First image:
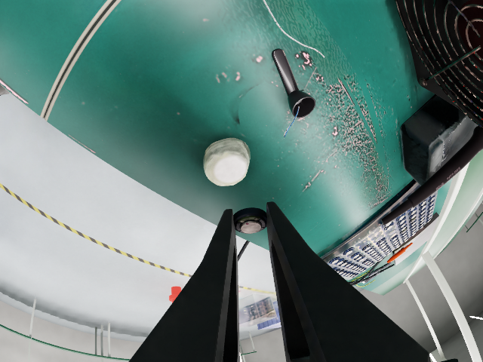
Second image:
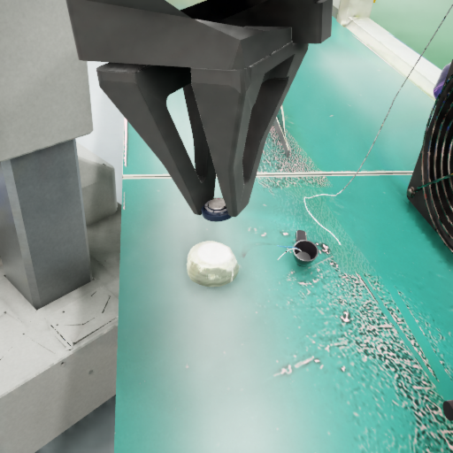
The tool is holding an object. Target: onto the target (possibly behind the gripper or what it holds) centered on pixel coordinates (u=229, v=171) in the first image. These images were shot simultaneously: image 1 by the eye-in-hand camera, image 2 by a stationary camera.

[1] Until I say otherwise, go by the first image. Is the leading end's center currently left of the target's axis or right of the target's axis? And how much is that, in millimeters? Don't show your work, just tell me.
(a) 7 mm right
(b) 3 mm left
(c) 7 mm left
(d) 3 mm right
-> d

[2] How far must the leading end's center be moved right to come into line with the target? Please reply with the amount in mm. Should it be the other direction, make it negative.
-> -3

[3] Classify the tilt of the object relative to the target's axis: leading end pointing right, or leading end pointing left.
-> Right

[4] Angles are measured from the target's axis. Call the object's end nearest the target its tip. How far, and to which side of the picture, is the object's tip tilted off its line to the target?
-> 9° to the right

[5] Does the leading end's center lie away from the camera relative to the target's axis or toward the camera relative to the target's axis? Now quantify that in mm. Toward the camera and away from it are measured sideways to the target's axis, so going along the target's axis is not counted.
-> Away, 5 mm
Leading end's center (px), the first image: [250, 218]
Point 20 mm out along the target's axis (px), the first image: [236, 198]
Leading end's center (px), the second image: [218, 212]
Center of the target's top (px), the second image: [212, 252]
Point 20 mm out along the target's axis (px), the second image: [214, 221]
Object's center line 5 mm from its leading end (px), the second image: [217, 203]
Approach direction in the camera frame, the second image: [-0.07, 0.80, 0.60]
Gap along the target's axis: 29 mm
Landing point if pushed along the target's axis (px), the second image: [215, 259]
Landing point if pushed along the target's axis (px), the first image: [236, 176]
